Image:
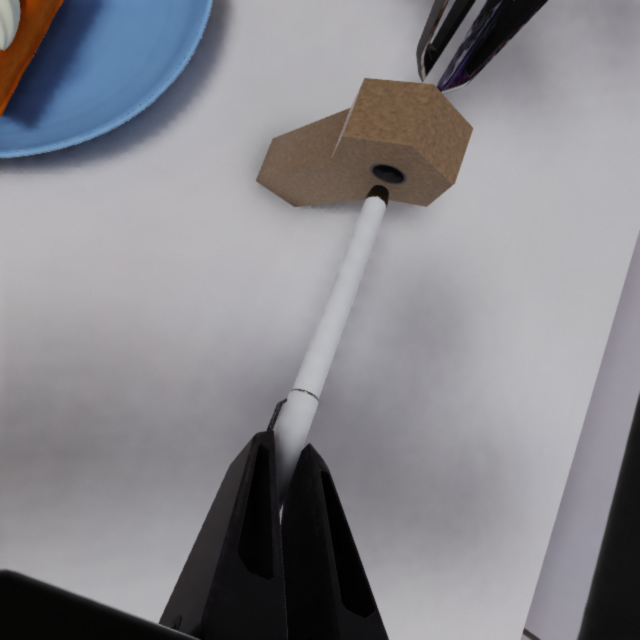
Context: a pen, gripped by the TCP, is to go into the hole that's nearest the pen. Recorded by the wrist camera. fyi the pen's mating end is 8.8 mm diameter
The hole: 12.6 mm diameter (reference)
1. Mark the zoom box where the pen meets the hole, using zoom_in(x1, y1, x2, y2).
zoom_in(310, 140, 440, 270)
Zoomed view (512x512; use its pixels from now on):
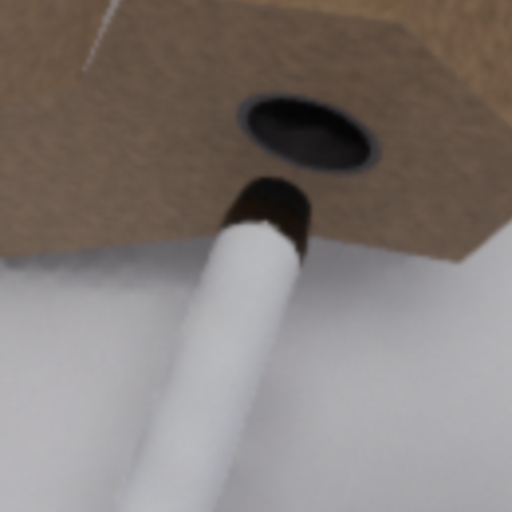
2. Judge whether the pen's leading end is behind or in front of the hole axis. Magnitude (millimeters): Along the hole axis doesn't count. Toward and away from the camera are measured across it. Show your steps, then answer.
Leading end at (280, 190), hole at (308, 135)
Gap along the axis ≈ 5.0 mm
Pushed straight in, it lands at (296, 146)
Its miss has a component of 14.7 px away from the viewer
Scale that way ≈ 4.71 px/mm
Offset = 14.7 / 4.71 = 3.1 mm
So: 3.1 mm behind
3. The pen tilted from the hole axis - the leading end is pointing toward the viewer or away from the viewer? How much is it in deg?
19° away
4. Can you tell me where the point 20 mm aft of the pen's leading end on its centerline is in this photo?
(226, 338)
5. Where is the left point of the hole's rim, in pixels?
(247, 113)
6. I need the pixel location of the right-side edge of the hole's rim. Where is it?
(369, 156)
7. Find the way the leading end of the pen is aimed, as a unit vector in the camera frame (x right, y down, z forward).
[0.31, -0.82, 0.48]
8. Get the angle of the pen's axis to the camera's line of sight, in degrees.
46
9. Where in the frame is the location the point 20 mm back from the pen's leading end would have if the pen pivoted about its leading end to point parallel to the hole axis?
(215, 372)
